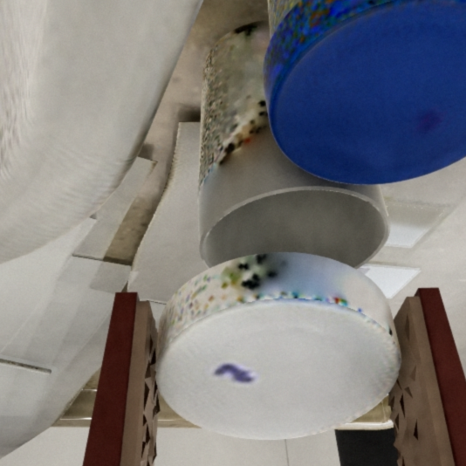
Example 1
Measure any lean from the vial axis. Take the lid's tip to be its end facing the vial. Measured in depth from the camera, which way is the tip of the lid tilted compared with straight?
Away from the camera
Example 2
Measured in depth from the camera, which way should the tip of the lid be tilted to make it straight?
Toward the camera
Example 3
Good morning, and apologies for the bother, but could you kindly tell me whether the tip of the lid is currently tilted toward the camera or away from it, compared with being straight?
Away
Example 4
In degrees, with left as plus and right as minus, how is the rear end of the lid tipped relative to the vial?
+2°
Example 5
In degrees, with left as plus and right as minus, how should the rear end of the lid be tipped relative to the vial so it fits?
-2°
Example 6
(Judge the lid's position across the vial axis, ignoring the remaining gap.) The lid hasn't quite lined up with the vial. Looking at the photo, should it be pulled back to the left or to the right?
It should be pulled back to the right.
